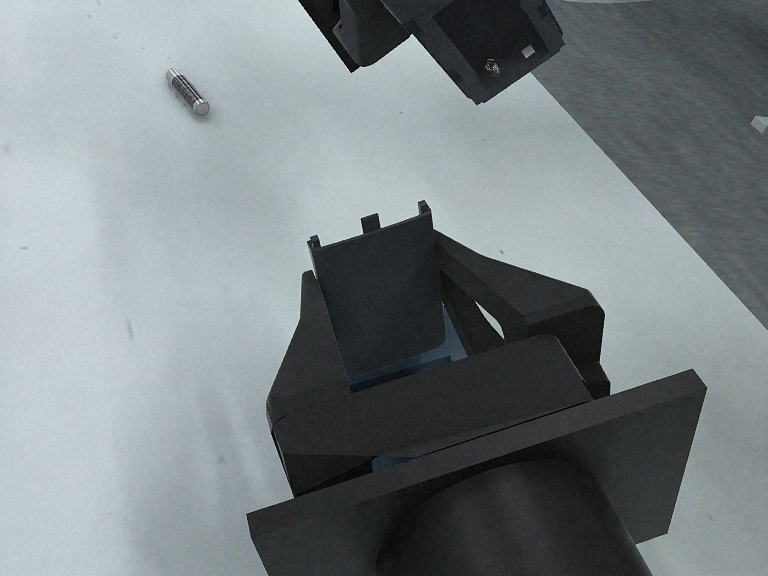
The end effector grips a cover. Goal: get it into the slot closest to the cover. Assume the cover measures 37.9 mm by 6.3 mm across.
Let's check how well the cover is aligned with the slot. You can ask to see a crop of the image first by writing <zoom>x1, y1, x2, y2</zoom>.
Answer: <zoom>210, 130, 530, 450</zoom>
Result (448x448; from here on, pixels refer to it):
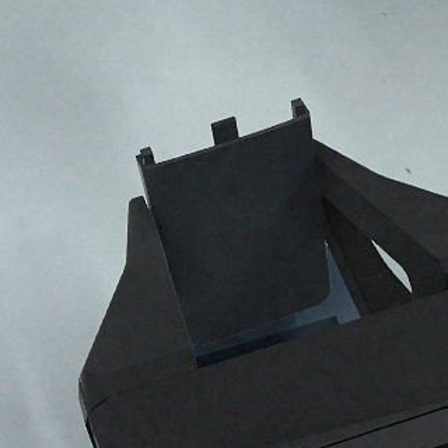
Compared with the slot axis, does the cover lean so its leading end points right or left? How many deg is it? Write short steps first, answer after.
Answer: Leading end at [259, 320]
50 mm back along its center line: [229, 163]
If it were straight, that would be at [264, 191]
The difference has a component of 36.6 px left
At about 4.71 px/mm, that's 36.6 / 4.71 = 7.8 mm
Its rear end leans asin(7.8 / 50) = 9° that way, so its leading end points right
So: Right, 9°
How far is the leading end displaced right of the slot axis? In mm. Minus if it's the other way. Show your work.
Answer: Leading end at [259, 320], slot at [269, 347]
Gap along the axis ≈ 11.5 mm
Pushed straight in, it lands at [258, 345]
Its miss has a component of 11.8 px left
Scale that way ≈ 3.97 px/mm
Offset = 11.8 / 3.97 = 3.0 mm
So: -3.0
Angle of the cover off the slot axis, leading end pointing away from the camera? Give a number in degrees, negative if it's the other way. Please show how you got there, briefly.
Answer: Leading end at [259, 320]
50 mm back along its center line: [229, 163]
If it were straight, that would be at [264, 191]
The difference has a component of 30.2 px away from the camera
At about 3.63 px/mm, that's 30.2 / 3.63 = 8.3 mm
Its rear end leans asin(8.3 / 50) = 10° that way, so its leading end points toward the camera
So: -10
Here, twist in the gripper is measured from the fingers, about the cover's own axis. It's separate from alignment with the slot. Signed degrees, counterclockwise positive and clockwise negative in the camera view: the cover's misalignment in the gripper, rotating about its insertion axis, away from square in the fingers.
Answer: 2°
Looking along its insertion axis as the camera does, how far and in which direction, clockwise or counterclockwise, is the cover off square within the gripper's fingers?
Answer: It's 2° counterclockwise off square in the fingers.
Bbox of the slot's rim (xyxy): [193, 318, 342, 376]
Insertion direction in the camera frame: [-0.01, 0.61, 0.79]
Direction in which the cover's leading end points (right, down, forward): [0.14, 0.73, 0.67]
